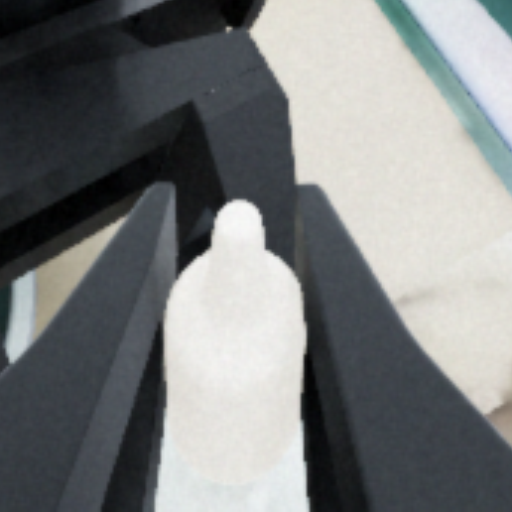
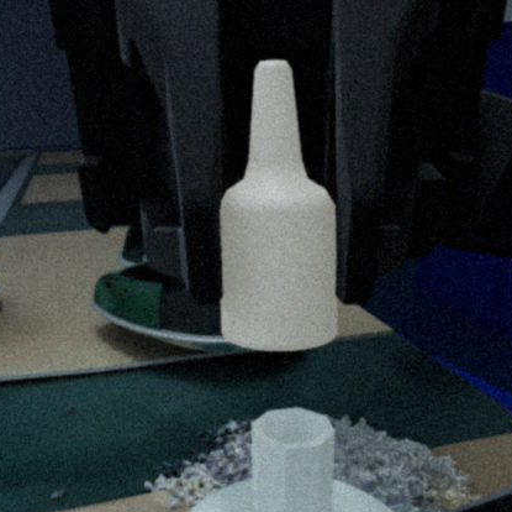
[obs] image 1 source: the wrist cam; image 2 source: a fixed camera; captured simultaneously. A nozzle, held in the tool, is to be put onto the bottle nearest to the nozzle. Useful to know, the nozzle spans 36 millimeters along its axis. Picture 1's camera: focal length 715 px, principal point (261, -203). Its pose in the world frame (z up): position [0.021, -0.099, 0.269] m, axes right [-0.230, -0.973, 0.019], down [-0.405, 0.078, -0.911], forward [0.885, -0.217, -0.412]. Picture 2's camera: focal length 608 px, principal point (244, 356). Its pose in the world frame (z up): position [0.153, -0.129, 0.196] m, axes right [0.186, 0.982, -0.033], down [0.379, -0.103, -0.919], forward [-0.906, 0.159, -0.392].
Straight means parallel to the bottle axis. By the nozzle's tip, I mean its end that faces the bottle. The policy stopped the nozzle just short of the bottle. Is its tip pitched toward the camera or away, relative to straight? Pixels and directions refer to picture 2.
Its tip is pitched toward the camera.
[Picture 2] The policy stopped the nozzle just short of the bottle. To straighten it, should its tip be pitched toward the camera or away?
Its tip should be pitched away from the camera.
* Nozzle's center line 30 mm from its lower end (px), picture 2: (280, 113)
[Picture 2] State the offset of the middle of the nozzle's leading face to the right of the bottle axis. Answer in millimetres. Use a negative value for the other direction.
-1.9
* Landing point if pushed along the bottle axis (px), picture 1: (234, 461)
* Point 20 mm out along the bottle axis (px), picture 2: (292, 304)
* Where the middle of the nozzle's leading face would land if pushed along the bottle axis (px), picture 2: (280, 421)
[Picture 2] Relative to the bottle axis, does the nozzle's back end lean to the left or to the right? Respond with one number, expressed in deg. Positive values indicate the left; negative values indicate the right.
-0.8
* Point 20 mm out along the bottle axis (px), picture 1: (219, 360)
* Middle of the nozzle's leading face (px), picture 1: (234, 396)
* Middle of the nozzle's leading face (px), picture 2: (279, 330)
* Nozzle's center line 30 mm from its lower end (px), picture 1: (230, 248)
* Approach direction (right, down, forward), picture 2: [0.03, 0.92, 0.39]
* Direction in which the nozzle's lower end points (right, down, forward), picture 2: [0.02, 0.93, 0.36]
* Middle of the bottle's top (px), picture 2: (292, 426)
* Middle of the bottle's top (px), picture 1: (220, 446)
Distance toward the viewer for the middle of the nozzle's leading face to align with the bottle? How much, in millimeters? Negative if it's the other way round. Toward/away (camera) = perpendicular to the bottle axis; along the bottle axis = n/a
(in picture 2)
1.6
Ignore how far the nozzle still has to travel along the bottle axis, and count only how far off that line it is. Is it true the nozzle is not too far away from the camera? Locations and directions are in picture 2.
No
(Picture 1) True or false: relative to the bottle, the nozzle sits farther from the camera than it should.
False
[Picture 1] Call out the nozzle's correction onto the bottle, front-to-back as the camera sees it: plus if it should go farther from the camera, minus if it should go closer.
+1.7 mm
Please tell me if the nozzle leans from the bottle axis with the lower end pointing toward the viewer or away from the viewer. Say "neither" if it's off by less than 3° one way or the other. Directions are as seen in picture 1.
neither
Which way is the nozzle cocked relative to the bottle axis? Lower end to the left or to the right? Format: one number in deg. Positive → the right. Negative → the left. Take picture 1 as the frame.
0.9
